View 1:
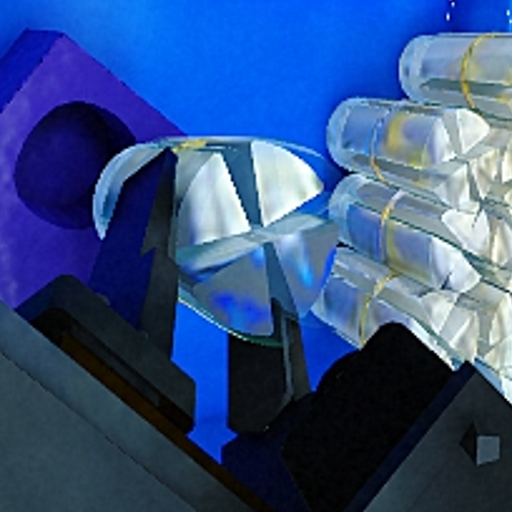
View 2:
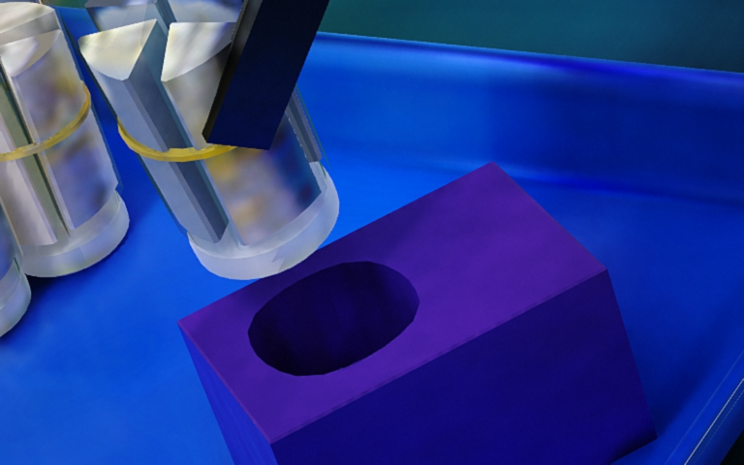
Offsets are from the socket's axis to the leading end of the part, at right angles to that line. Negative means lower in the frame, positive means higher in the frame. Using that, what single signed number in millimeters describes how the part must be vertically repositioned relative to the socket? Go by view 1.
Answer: +9.3 mm
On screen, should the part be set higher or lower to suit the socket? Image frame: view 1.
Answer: higher
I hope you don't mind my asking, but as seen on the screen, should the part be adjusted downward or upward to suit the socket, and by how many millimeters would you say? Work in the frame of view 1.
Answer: Upward, 9.3 mm
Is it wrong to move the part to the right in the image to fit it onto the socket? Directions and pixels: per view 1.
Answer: Yes
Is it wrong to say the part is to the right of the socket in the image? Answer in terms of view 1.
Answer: No
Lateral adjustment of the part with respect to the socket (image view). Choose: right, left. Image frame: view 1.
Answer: Left
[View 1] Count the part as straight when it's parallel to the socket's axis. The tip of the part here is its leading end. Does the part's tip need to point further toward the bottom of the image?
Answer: No
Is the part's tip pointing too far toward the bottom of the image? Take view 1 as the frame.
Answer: Yes
